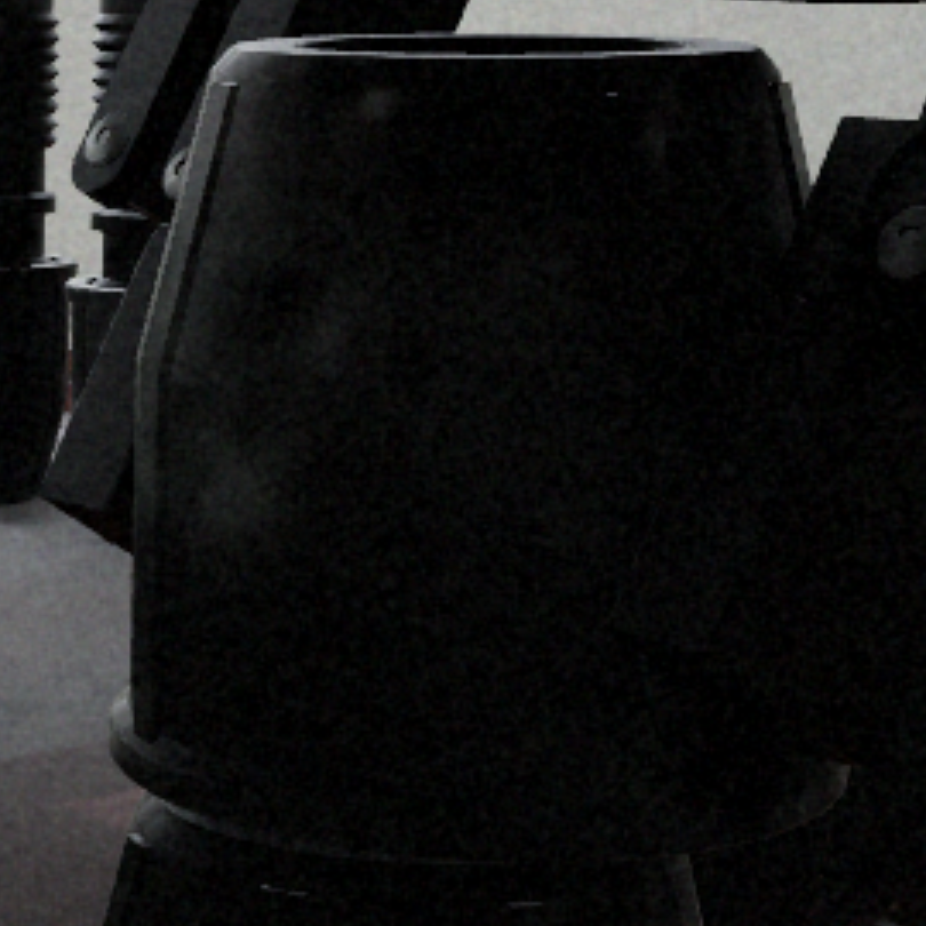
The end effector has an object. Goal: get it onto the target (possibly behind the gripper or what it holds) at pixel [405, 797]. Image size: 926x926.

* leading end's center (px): [469, 757]
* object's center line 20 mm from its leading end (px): [478, 454]
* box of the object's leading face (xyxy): [110, 670, 845, 866]
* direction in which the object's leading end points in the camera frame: [0.01, 0.98, 0.18]
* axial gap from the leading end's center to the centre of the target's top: 2 mm
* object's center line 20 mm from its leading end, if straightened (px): [479, 453]
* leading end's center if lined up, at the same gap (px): [406, 769]
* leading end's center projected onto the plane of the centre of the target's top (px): [468, 785]
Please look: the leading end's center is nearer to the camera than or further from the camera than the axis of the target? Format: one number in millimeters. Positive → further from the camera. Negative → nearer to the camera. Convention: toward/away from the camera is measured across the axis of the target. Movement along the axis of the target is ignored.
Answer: 4
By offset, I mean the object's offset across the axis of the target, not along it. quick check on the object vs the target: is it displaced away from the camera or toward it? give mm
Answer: away from the camera, 4 mm
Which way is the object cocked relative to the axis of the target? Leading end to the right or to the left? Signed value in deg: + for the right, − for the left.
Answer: 0
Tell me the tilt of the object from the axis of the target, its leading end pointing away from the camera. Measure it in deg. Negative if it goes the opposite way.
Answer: 2
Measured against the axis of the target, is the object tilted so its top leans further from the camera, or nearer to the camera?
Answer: nearer
